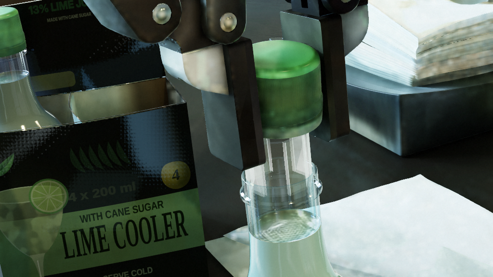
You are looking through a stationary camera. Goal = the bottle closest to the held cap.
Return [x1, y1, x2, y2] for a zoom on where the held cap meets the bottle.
[220, 30, 360, 170]
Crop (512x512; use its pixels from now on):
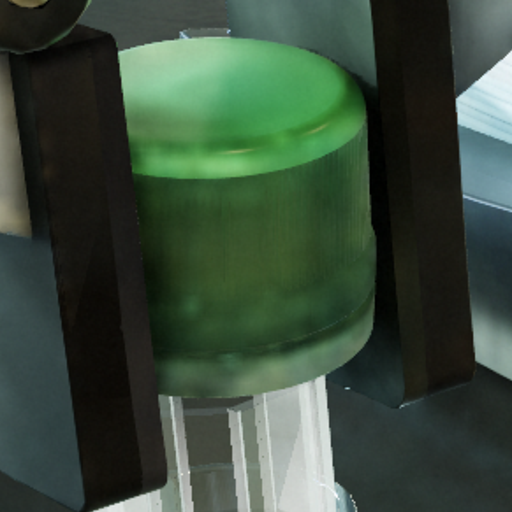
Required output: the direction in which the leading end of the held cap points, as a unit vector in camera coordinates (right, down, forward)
[0.04, 0.88, 0.47]
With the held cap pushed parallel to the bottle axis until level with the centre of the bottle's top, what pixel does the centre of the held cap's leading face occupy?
(219, 373)
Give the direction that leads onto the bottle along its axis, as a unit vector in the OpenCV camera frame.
[0.11, 0.92, 0.37]
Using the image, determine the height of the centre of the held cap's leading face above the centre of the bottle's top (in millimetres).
4.1
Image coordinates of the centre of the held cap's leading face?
(214, 325)
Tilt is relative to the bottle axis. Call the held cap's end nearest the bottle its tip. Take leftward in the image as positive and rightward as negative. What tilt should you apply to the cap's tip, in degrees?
-4°
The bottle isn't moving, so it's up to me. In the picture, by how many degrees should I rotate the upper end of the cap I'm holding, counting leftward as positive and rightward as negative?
4°
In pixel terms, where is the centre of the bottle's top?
(200, 370)
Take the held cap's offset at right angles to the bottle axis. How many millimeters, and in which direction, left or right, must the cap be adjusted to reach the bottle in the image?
1.5 mm, left
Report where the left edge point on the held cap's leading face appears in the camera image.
(54, 332)
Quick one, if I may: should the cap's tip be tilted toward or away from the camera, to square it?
Toward
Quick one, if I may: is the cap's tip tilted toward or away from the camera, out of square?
Away
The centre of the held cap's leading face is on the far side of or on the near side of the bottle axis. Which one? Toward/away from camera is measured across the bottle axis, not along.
near side
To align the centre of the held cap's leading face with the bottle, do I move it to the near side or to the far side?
far side
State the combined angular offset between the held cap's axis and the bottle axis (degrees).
8
